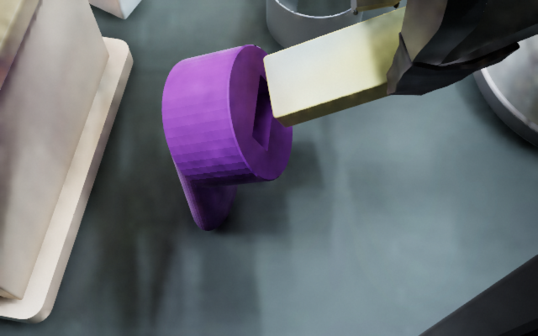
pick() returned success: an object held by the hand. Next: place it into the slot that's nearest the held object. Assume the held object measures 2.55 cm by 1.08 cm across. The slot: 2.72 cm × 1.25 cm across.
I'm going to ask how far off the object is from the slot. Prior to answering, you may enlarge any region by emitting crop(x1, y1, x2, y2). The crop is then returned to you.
crop(230, 20, 460, 250)
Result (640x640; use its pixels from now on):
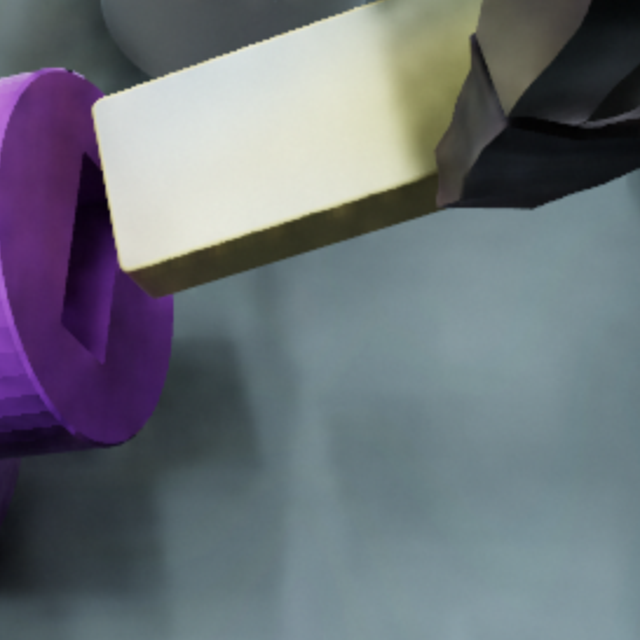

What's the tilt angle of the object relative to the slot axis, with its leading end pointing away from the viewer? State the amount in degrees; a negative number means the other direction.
-10

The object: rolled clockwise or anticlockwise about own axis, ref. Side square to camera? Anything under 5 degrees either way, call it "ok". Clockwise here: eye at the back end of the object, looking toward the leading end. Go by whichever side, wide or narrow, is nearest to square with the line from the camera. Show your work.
Across its leading end, its midline runs from (104, 118) to (135, 288)
Square to the camera, that would run from (88, 108) to (149, 293)
So it's rolled about 29° clockwise
So: Clockwise

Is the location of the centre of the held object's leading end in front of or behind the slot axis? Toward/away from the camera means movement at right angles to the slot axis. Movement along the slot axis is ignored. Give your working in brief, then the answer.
Leading end at (119, 202), slot at (93, 257)
Gap along the axis ≈ 7.0 mm
Pushed straight in, it lands at (72, 210)
Its miss has a component of 12.7 px toward the viewer
Scale that way ≈ 3.32 px/mm
Offset = 12.7 / 3.32 = 3.8 mm
So: In front

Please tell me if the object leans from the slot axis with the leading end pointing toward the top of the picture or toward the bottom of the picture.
Down

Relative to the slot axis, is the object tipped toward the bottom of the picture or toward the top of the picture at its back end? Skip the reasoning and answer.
Up

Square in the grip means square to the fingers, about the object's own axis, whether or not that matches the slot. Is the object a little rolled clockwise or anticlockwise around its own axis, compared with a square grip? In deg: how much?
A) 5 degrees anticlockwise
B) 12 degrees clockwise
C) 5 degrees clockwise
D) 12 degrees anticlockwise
A

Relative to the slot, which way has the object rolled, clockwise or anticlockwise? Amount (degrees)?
10 degrees anticlockwise

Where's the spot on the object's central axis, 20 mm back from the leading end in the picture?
(262, 154)

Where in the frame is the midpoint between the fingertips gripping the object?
(420, 89)

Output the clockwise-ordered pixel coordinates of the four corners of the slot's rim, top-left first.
(83, 149), (123, 197), (104, 366), (60, 323)

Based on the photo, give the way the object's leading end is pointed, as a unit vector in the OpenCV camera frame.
[-0.92, 0.27, 0.30]
